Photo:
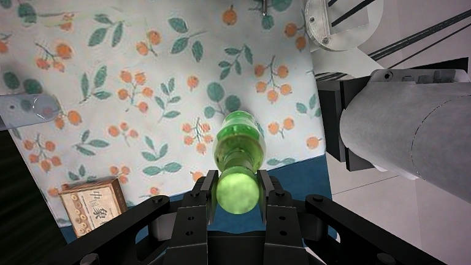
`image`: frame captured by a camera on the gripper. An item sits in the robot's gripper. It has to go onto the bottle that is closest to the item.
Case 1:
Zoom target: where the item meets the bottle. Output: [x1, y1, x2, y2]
[200, 140, 300, 240]
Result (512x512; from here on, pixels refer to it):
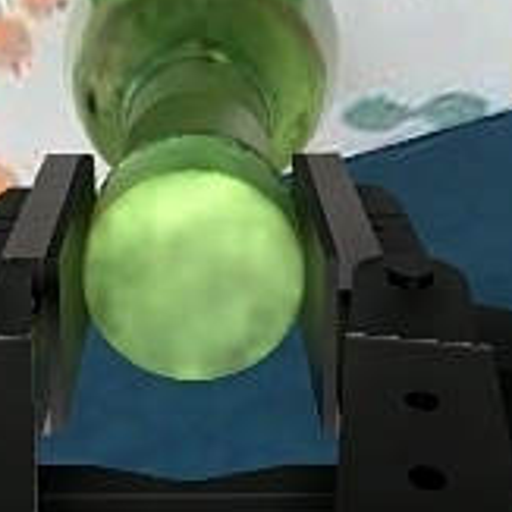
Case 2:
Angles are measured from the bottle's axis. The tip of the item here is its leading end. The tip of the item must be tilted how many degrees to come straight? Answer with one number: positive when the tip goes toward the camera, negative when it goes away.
+5°
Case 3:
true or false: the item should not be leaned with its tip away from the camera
true
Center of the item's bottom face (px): (194, 228)
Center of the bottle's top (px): (196, 161)
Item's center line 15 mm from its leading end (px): (193, 272)
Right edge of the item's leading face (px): (298, 232)
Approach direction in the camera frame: [0.03, -0.23, 0.97]
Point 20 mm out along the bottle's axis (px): (194, 216)
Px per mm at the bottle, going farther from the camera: 5.5
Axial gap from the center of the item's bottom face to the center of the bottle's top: 23 mm
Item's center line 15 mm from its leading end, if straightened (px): (192, 282)
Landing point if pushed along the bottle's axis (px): (196, 162)
